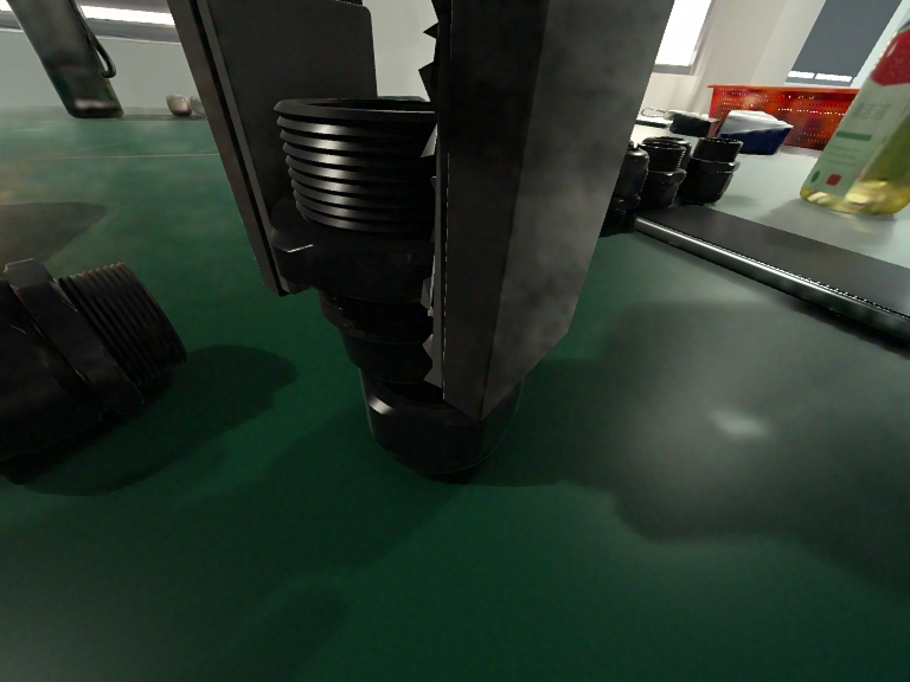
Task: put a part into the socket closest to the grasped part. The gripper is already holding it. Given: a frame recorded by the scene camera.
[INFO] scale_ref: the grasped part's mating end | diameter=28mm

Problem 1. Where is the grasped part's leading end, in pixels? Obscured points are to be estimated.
(410, 352)
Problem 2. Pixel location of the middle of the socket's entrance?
(440, 351)
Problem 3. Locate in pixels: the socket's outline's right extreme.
(507, 350)
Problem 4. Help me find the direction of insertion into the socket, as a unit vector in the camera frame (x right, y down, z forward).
[-0.04, 0.79, 0.61]
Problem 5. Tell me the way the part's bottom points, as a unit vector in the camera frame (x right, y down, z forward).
[-0.04, 0.80, 0.60]
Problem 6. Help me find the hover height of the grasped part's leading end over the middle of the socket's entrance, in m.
0.0037
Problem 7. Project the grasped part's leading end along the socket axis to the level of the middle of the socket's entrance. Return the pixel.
(410, 364)
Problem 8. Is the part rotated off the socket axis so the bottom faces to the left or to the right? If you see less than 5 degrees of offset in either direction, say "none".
none
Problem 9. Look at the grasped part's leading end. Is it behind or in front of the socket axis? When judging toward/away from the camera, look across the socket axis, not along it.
in front
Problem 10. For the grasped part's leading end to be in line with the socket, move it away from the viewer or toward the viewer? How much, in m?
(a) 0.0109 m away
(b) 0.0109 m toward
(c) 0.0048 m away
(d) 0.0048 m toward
c
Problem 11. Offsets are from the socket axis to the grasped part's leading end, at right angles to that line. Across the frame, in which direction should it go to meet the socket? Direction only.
right
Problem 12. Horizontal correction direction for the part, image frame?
right
